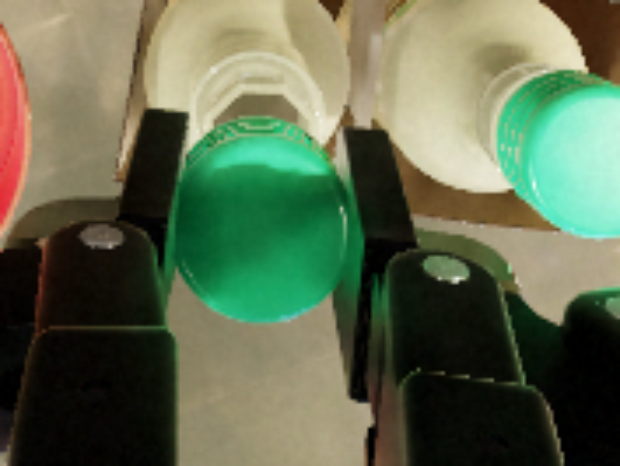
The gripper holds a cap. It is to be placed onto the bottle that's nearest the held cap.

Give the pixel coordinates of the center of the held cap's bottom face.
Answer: (257, 199)
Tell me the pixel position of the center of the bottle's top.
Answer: (261, 141)
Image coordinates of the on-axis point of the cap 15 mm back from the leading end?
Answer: (261, 227)
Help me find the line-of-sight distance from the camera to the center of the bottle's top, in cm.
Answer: 16.5 cm
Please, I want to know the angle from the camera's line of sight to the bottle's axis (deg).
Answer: 13°
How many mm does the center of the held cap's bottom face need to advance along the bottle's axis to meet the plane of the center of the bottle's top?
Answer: Hard to tell from nearly end-on: roughly 0 to 17 mm. A look from the side would settle it.
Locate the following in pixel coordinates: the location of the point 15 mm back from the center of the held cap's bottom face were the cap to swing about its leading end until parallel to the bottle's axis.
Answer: (262, 231)
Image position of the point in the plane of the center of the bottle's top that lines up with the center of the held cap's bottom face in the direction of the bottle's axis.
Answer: (253, 176)
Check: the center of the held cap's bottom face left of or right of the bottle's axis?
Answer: left
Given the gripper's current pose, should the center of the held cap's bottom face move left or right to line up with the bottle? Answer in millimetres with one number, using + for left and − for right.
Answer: -1.2
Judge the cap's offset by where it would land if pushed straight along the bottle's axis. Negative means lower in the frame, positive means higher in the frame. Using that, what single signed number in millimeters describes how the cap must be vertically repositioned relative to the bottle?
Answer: +5.8 mm
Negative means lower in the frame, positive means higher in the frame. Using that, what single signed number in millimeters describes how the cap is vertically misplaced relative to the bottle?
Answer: -5.8 mm
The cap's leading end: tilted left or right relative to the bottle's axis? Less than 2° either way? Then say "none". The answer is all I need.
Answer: none
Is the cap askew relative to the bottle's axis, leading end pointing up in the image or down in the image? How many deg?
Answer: down, 2°
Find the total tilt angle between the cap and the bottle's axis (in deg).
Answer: 2°
